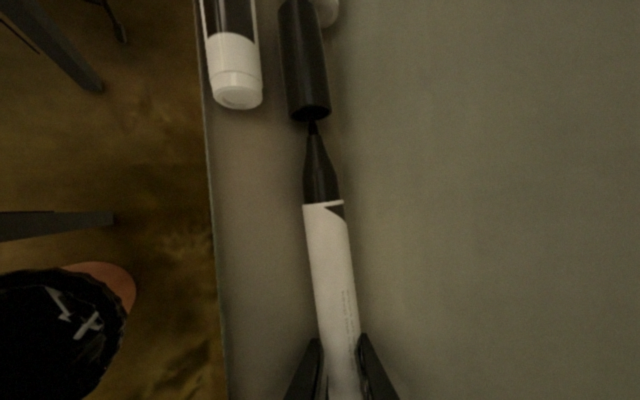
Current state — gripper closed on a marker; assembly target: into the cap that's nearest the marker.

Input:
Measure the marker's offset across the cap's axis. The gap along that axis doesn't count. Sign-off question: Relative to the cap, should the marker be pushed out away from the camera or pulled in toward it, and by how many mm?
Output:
In toward the camera, 3 mm
